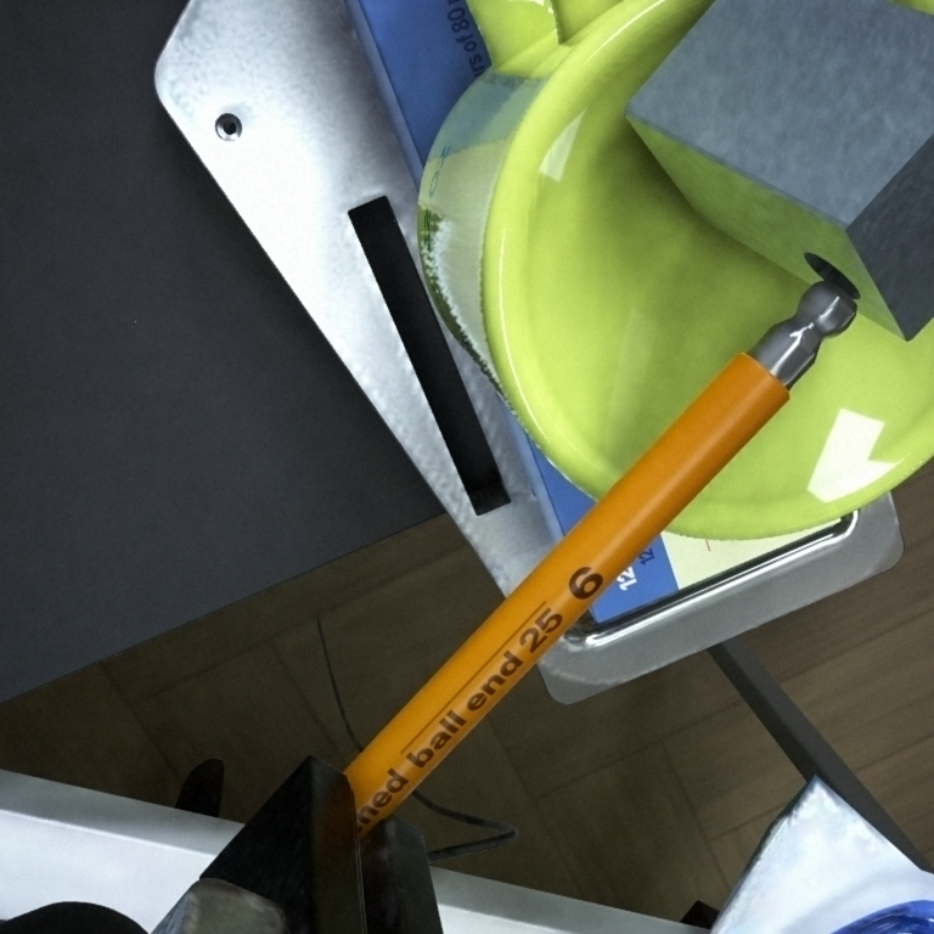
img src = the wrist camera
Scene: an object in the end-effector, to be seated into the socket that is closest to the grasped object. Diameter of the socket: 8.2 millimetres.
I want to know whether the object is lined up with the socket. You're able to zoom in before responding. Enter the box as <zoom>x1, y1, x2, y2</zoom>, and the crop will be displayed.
<zoom>624, 210, 934, 520</zoom>
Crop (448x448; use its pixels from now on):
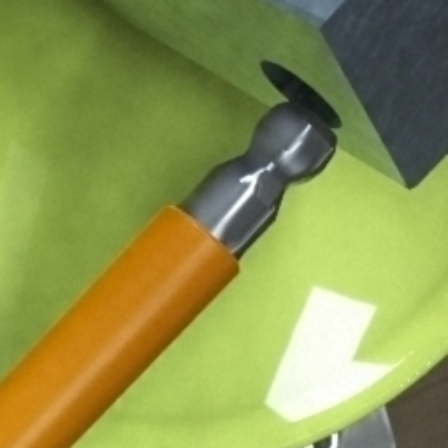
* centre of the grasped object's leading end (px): (314, 121)
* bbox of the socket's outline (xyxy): [260, 60, 341, 128]
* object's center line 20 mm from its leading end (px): (127, 316)
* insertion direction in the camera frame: [0.66, -0.74, -0.15]
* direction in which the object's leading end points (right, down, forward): [0.67, -0.73, -0.15]
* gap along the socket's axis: 2.4 mm
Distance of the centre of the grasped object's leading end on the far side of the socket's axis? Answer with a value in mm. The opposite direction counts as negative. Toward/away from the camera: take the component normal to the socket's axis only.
-6.9
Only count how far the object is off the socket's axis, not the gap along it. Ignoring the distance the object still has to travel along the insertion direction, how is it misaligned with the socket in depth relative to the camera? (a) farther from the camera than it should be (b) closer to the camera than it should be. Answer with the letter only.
b
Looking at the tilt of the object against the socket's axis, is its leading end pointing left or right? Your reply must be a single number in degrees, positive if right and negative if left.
1
